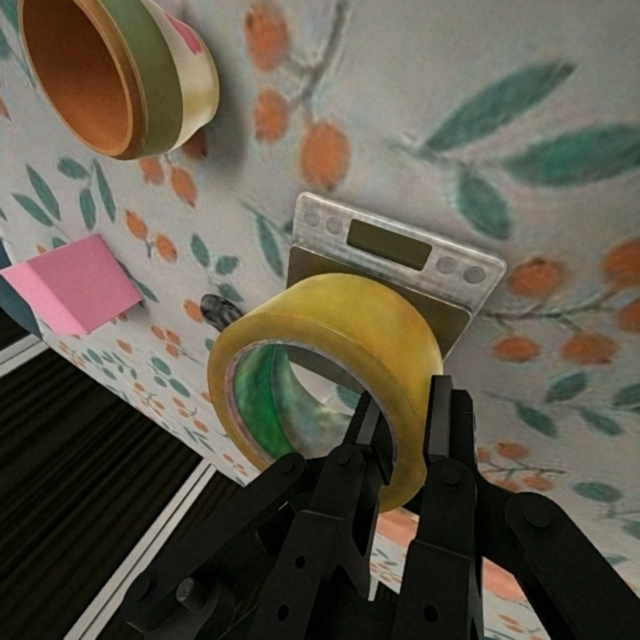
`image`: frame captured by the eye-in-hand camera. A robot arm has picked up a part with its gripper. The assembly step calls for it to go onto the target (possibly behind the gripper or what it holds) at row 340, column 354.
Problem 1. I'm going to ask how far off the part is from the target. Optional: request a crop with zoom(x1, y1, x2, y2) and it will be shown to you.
zoom(160, 110, 550, 500)
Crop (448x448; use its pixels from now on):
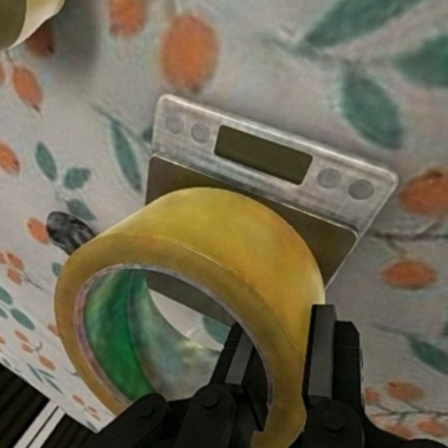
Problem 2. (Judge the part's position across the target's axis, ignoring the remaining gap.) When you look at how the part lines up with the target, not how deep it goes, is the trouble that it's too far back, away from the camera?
No
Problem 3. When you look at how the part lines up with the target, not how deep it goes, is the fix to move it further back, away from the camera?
Yes
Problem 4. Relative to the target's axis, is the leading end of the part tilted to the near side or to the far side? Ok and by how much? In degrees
11 degrees to the far side
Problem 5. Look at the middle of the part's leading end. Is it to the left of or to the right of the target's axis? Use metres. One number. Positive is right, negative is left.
0.0012
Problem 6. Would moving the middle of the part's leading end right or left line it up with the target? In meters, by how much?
0.0012 m left
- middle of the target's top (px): x=223, y=264
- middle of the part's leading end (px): x=212, y=288
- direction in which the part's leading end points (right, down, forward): [0.42, -0.40, 0.81]
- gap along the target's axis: 0.0208 m
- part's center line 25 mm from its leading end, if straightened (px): x=192, y=327
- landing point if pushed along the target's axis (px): x=227, y=262
